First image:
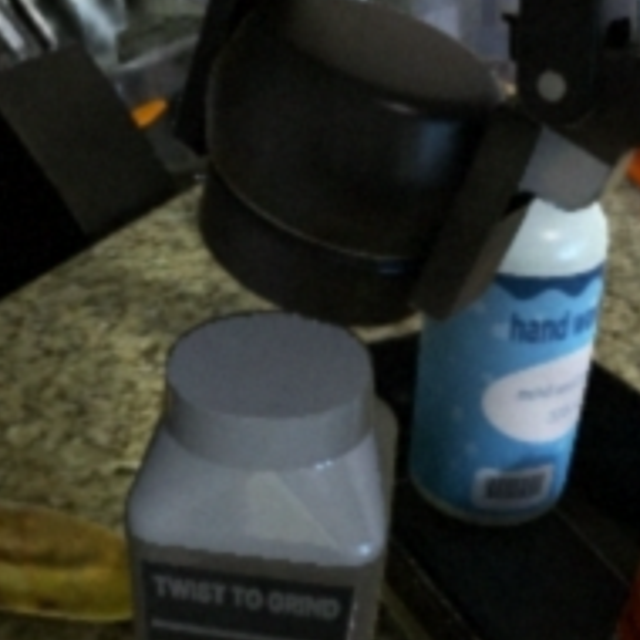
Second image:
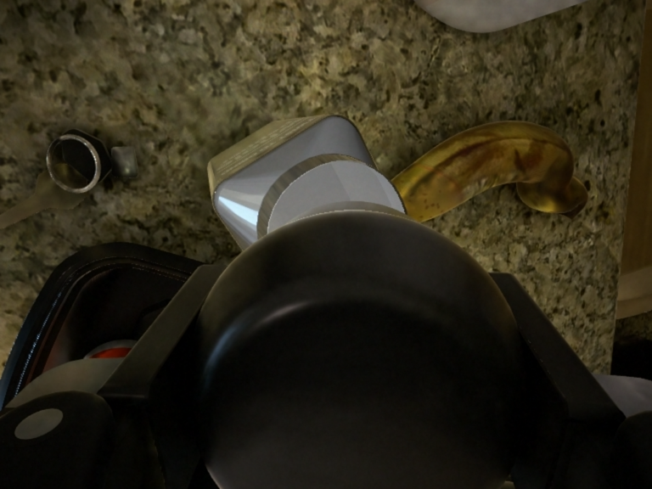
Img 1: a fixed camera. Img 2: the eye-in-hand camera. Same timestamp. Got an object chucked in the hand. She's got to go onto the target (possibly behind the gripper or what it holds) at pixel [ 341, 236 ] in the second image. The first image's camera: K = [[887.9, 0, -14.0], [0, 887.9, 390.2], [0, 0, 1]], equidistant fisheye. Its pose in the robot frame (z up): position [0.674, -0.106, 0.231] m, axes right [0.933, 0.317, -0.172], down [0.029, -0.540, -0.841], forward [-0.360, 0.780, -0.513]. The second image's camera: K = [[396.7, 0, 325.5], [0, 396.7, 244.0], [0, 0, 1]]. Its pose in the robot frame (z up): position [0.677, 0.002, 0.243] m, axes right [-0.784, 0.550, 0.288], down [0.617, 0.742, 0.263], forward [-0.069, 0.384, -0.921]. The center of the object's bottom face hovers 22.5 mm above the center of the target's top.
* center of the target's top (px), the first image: (268, 358)
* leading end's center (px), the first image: (317, 243)
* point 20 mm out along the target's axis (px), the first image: (266, 265)
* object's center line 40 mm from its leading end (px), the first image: (379, 54)
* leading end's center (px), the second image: (351, 301)
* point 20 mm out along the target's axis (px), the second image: (369, 257)
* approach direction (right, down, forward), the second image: [-0.29, -0.26, 0.92]
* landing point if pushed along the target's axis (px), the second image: (324, 270)
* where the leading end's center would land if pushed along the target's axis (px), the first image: (317, 347)
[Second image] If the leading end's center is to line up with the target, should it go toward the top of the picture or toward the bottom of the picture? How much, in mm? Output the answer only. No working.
up, 9 mm
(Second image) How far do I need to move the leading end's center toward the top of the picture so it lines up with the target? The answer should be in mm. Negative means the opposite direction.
9
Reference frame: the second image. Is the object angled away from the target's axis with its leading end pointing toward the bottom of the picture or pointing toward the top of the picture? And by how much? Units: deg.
0°
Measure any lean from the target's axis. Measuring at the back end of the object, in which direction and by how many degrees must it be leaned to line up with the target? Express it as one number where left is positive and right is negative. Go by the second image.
-20°
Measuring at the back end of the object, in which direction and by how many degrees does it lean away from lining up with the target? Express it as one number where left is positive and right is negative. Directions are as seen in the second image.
+20°
